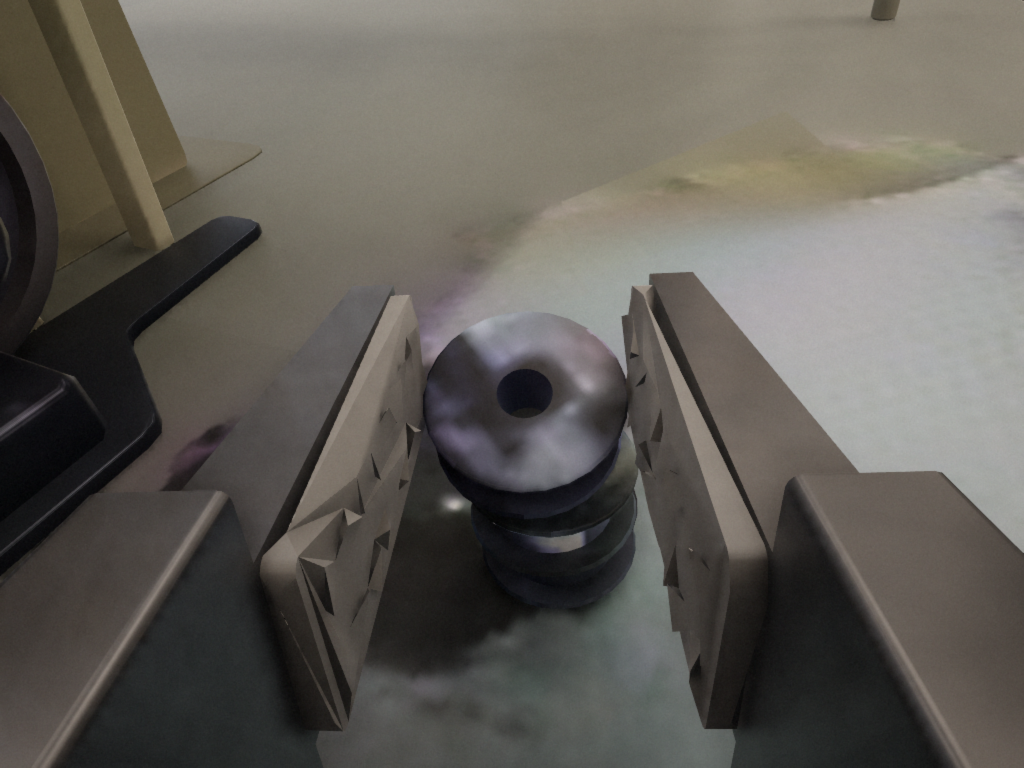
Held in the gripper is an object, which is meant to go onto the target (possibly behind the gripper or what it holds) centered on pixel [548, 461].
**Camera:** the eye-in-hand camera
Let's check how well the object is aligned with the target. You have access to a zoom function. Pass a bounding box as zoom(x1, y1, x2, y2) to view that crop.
zoom(330, 320, 730, 720)
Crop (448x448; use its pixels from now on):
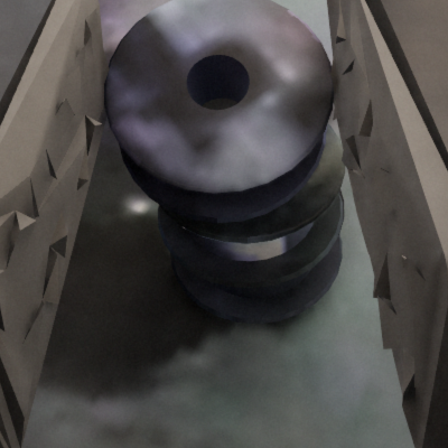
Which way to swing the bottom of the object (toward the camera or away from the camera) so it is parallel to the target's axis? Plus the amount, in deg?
toward, 19°
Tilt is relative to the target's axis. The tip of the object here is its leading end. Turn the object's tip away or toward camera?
toward
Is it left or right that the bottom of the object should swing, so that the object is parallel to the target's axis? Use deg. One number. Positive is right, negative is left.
+1
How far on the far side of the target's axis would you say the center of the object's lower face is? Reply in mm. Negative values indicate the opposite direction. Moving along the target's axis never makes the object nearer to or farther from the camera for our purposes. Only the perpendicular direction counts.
0
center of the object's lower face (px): (221, 123)
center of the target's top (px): (244, 158)
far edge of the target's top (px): (237, 91)
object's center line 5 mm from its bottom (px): (219, 101)
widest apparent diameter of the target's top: 198 px
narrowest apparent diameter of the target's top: 149 px
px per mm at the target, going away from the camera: 6.7
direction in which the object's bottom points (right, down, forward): [0.06, 0.50, 0.86]
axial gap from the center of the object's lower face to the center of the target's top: 6 mm
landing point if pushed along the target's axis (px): (225, 162)
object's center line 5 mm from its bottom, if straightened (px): (217, 88)
